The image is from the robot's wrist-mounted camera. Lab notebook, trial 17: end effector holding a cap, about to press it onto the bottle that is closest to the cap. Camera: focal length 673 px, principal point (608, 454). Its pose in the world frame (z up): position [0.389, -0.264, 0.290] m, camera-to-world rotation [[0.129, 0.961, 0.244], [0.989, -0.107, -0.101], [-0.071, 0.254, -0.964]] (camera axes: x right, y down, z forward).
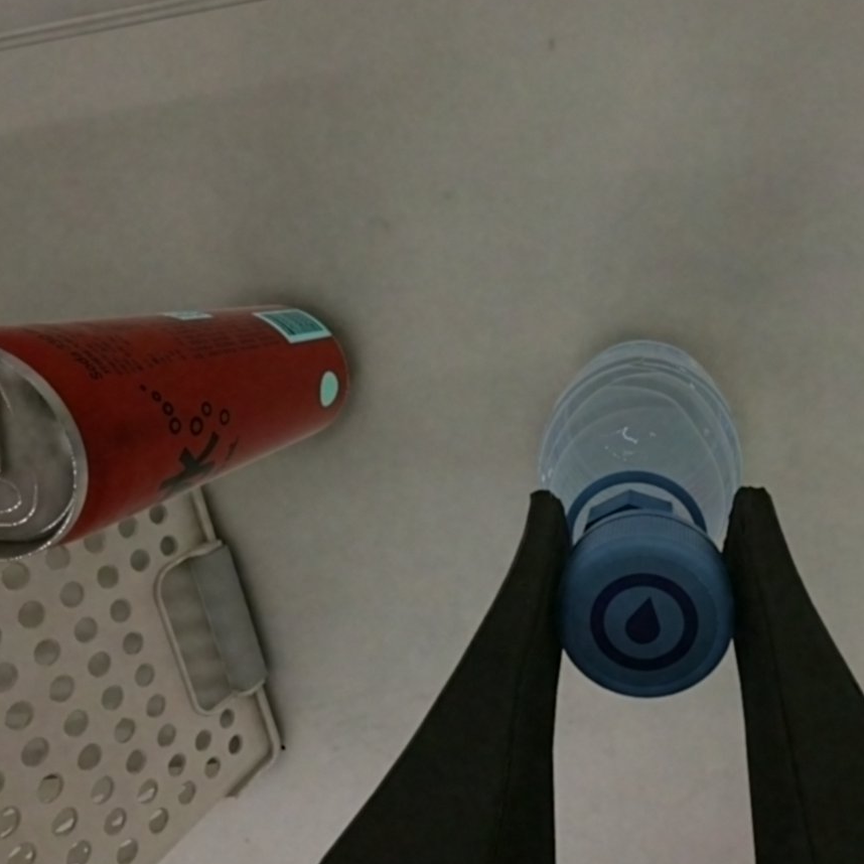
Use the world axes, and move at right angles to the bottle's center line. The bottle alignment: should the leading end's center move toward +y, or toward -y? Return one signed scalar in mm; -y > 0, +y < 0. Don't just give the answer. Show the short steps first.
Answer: Move to the right ≈ -2.8 mm, along [0.18, 0.98, 0.00]
Move away from the viewer ≈ 1.6 mm, along [0.98, -0.18, 0.00]
y: -2.8 × 0.98 + 1.6 × -0.18 = -3.0 mm
Answer: +3.0
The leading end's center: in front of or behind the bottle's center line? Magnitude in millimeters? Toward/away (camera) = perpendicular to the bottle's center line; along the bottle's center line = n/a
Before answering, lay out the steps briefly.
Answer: Leading end at (645, 587), bottle at (632, 561)
Gap along the axis ≈ 15.0 mm
Pushed straight on, it lands at (646, 555)
Its miss has a component of 7.1 px toward the viewer
Scale that way ≈ 4.44 px/mm
Offset = 7.1 / 4.44 = 1.6 mm
Answer: In front, 1.6 mm
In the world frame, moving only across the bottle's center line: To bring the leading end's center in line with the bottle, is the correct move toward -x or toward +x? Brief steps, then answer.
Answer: Move to the right ≈ -2.8 mm, along [0.18, 0.98, 0.00]
Move away from the viewer ≈ 1.6 mm, along [0.98, -0.18, 0.00]
x: -2.8 × 0.18 + 1.6 × 0.98 = 1.1 mm
Answer: +x
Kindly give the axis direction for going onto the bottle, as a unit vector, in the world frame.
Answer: [0.00, 0.00, -1.00]
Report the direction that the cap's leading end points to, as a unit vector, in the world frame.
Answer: [0.00, 0.00, -1.00]
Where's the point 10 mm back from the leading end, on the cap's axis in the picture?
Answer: (644, 613)
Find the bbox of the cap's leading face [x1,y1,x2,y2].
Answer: [562, 508, 730, 662]
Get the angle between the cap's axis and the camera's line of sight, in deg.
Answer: 26 degrees
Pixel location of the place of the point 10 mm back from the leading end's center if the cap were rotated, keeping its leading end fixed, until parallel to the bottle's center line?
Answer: (644, 613)
